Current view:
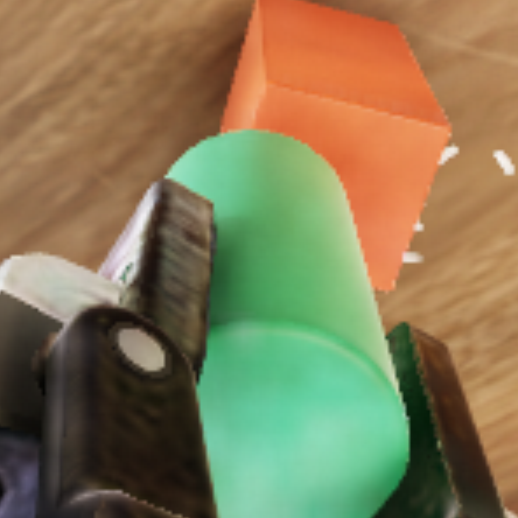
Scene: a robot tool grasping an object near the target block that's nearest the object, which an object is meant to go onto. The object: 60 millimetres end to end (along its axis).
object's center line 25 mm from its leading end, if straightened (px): (253, 297)
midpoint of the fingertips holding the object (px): (262, 316)
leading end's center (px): (251, 218)
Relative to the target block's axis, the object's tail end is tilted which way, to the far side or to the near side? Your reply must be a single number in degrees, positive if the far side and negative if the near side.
-1
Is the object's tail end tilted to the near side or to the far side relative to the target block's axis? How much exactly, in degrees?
1° to the near side
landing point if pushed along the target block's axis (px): (251, 205)
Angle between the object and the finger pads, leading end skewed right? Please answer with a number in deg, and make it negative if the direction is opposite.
0
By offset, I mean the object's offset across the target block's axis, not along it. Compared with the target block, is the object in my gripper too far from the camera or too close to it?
It's too far from the camera.
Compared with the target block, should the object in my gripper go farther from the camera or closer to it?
It should go closer to the camera.
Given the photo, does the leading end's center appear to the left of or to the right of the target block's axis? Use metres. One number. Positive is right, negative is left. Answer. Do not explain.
-0.012
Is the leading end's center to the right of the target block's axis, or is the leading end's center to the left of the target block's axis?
left
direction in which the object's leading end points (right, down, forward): [0.07, -0.37, 0.93]
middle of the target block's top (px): (331, 190)
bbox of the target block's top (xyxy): [214, 79, 454, 294]
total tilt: 1°
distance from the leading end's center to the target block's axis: 0.012 m
